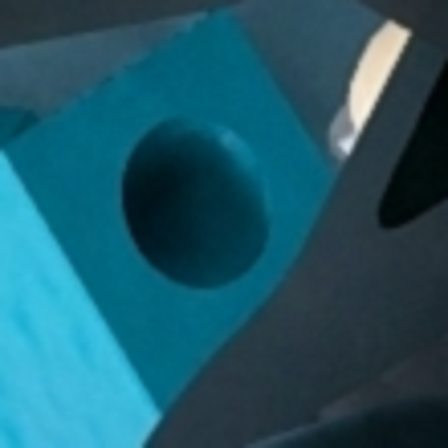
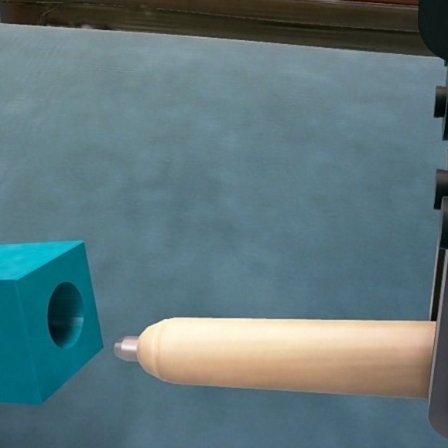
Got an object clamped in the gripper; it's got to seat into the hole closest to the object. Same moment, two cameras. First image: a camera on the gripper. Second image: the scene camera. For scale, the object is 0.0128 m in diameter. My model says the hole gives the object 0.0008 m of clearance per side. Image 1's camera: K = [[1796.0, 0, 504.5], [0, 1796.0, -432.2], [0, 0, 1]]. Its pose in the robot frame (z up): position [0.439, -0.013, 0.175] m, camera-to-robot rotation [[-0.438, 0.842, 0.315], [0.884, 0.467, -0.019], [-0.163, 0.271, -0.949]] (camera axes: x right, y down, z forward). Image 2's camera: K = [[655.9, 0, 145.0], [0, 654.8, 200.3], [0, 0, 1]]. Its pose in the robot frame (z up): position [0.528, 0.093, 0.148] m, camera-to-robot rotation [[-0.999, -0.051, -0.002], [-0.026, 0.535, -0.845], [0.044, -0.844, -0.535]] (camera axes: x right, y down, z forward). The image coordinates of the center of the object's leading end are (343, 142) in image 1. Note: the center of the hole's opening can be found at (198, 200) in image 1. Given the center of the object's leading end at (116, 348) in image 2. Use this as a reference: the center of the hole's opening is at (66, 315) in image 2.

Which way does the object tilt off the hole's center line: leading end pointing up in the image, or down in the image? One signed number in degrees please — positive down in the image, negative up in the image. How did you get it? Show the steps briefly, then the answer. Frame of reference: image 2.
Leading end at (116, 348)
50 mm back along its center line: (370, 357)
If it were straight, that would be at (370, 354)
The difference has a component of 2.9 px down in the image
At about 5.93 px/mm, that's 2.9 / 5.93 = 0.5 mm
Its rear end leans asin(0.5 / 50) = 1° that way, so its leading end points up in the image
Answer: -1

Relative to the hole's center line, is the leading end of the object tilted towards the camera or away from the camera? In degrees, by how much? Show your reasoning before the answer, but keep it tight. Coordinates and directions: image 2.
If it were straight, the object would be seen about 62° from end-on
It's seen about 61° from end-on
Its rear end leans 62 - 61 = 1° towards the camera, so its leading end points away from the camera
Answer: 1 degree away

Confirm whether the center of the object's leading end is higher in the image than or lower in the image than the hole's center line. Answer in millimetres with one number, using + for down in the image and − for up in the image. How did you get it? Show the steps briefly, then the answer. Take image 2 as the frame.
Leading end at (116, 348), hole at (66, 315)
Gap along the axis ≈ 12.4 mm
Pushed straight in, it lands at (65, 346)
Its miss has a component of 31.6 px down in the image
Scale that way ≈ 4.73 px/mm
Offset = 31.6 / 4.73 = 6.7 mm
Answer: 6.7
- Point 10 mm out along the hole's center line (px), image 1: (260, 162)
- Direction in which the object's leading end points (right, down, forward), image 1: [-0.61, 0.52, 0.60]
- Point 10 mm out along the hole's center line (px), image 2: (106, 315)
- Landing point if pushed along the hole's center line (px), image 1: (264, 188)
